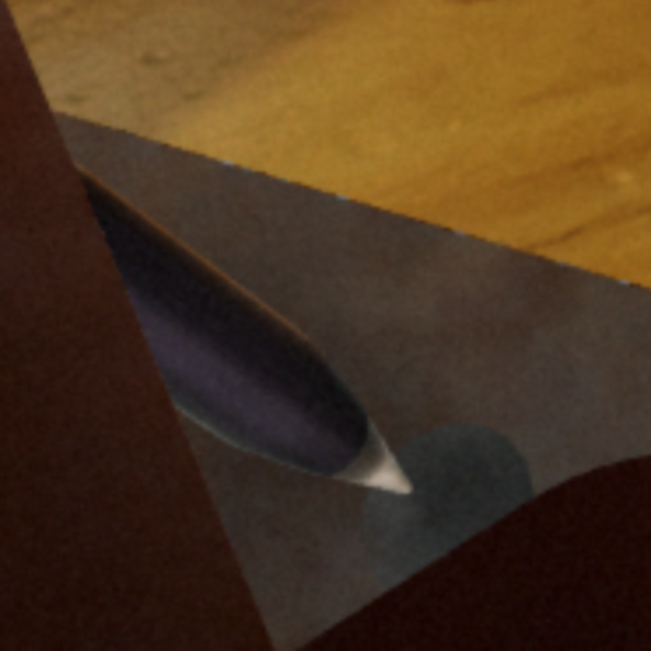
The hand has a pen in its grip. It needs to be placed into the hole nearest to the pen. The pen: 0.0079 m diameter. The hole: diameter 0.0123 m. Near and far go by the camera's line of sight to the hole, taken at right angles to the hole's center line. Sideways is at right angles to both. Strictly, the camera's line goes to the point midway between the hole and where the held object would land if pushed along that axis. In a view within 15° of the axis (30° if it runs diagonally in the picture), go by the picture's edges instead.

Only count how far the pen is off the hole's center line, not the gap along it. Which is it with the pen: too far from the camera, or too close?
Too far from the camera, 2 mm.
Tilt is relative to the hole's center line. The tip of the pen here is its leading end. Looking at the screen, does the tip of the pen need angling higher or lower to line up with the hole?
Lower
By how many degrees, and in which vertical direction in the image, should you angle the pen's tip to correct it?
2° down
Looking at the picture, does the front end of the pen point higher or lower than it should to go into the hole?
higher
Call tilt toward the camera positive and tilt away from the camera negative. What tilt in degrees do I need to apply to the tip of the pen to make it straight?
+4°
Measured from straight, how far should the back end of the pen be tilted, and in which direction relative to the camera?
4°, away from the camera
